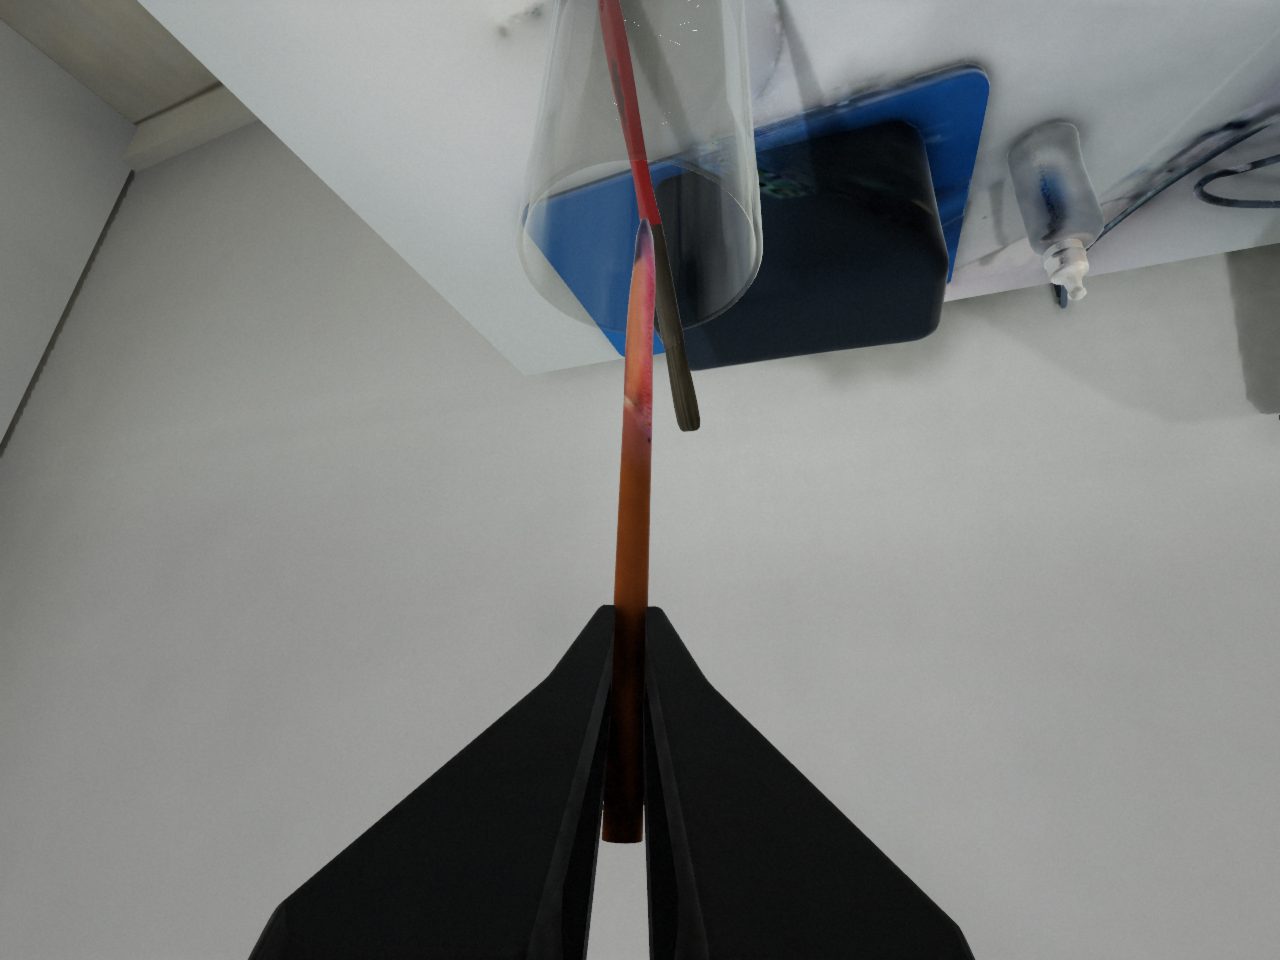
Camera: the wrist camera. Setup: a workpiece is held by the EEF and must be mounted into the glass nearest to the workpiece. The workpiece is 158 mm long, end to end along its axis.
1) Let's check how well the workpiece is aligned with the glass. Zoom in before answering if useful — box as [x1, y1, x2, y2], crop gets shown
[410, 0, 910, 500]
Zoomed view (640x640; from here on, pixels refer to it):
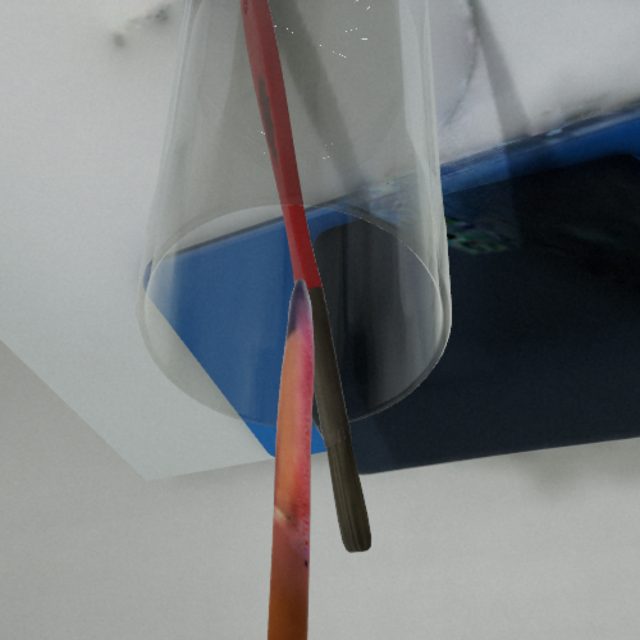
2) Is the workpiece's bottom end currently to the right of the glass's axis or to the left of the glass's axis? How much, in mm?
1.3 mm right
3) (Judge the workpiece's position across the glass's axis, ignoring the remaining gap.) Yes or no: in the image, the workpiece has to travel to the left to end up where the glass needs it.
Yes
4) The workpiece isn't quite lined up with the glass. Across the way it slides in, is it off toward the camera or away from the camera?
toward
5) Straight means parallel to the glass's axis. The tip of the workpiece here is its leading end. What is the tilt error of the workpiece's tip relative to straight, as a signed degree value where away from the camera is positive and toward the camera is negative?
+5°
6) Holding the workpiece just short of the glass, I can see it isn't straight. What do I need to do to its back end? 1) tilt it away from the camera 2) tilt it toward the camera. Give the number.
1
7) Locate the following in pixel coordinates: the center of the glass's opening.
x=293, y=337
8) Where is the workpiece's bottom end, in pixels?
x=300, y=281
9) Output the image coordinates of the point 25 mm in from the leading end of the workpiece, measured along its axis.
x=297, y=360
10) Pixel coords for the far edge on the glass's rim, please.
x=290, y=425
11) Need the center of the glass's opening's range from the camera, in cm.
20.0 cm
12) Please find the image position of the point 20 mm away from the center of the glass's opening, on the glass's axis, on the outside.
x=290, y=399
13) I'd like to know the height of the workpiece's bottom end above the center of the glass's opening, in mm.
3.5
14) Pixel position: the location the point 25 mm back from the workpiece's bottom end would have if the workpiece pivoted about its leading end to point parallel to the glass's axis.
x=297, y=367
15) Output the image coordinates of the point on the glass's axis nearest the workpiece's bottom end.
x=292, y=348
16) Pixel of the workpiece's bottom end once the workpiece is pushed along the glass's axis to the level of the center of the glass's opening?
x=301, y=269
